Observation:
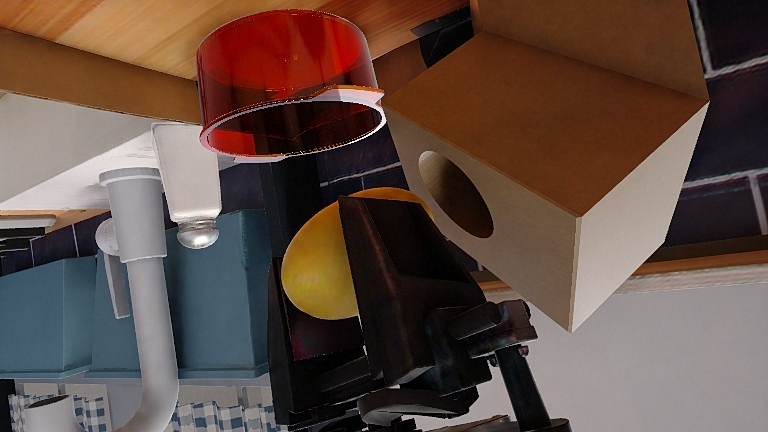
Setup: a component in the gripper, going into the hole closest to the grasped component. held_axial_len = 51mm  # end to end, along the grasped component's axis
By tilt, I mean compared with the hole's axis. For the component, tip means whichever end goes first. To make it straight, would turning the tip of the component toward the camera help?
Yes
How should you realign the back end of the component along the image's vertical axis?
Tilt it down
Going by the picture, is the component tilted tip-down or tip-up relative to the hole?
tip-down
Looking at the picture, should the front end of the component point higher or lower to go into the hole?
higher
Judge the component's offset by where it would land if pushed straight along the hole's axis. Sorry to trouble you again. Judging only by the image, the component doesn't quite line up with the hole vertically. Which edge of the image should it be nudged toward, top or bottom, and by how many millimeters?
Bottom, 2.7 mm
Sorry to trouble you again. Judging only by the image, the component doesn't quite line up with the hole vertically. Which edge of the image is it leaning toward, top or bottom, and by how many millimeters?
Top, 2.7 mm
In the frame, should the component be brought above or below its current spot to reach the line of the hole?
Below
